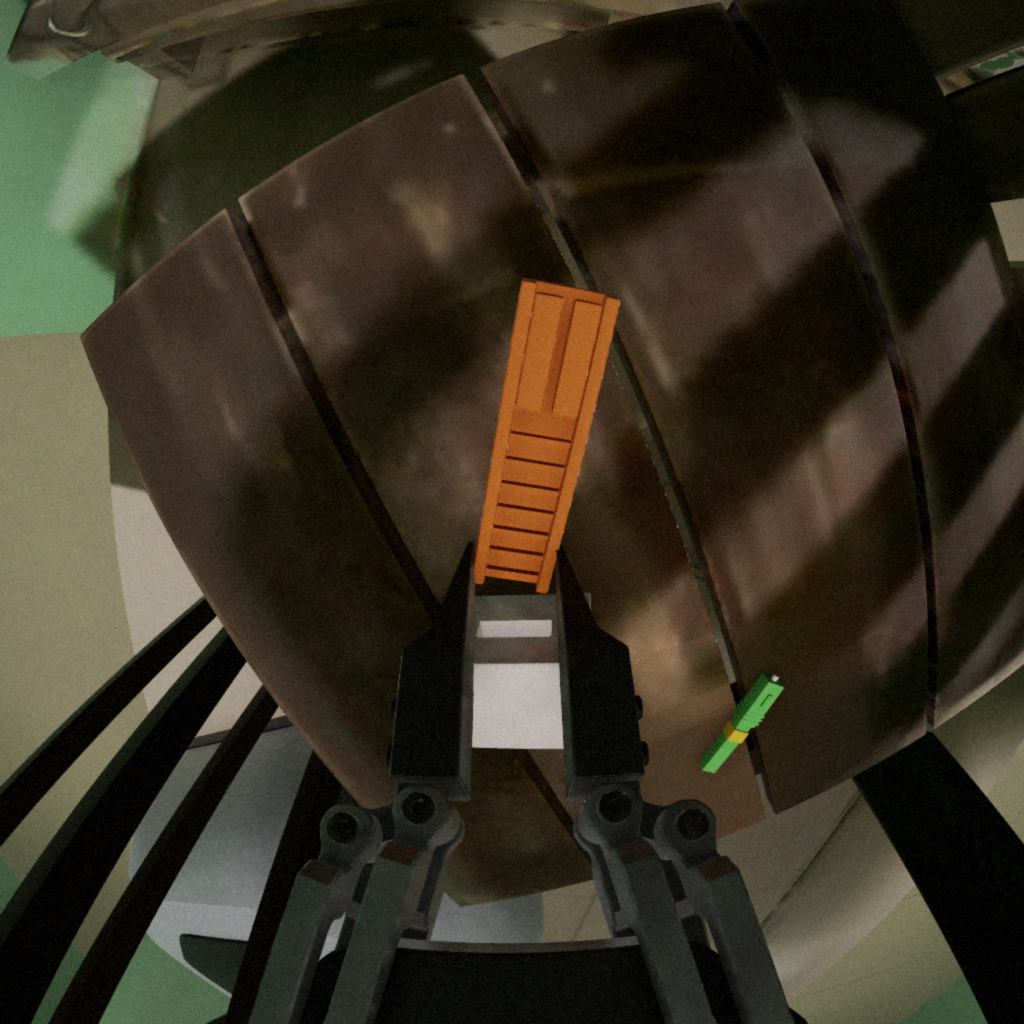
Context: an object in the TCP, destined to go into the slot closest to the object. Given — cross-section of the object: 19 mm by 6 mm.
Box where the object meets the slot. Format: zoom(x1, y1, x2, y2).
zoom(230, 240, 640, 650)
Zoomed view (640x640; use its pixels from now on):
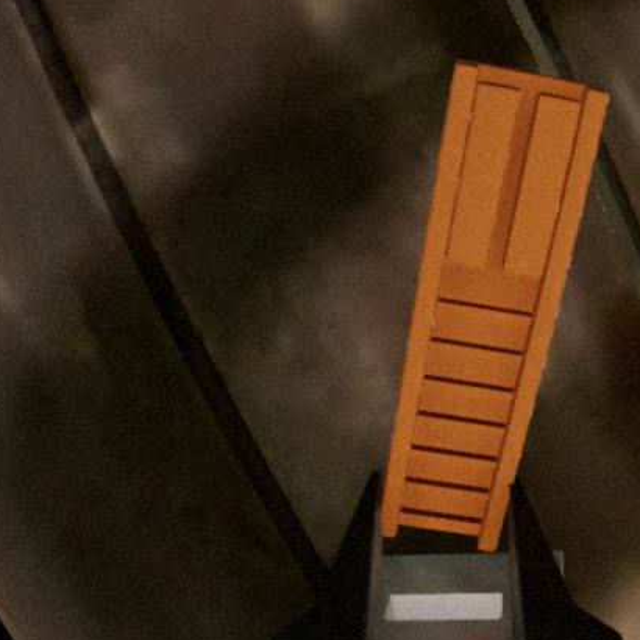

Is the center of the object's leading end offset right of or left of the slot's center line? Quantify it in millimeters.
right, 0.5 mm

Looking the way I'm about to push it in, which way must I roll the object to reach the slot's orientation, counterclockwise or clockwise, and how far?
Clockwise, 4°.

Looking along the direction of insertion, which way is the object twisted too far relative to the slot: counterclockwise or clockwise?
counterclockwise

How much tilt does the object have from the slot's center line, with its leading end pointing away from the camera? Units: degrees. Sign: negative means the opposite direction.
5

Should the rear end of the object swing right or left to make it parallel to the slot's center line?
left

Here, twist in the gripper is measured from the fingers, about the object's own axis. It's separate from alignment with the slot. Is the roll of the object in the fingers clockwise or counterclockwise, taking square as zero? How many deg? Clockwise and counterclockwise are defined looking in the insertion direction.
clockwise, 1°

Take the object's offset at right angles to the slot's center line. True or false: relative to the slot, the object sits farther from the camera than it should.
True

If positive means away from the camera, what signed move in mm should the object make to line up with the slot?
-2.0 mm

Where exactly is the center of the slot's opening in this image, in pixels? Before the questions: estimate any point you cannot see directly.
[443, 606]

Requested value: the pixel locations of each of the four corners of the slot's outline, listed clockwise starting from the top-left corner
[389, 594], [502, 592], [501, 618], [383, 620]

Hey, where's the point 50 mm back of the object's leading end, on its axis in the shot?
[498, 237]

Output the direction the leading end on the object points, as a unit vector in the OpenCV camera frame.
[-0.16, 0.84, 0.52]

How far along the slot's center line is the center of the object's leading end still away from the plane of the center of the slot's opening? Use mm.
13.9 mm

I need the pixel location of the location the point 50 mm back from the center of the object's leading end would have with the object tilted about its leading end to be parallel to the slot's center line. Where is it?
[396, 228]

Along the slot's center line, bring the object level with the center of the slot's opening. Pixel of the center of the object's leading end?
[445, 598]
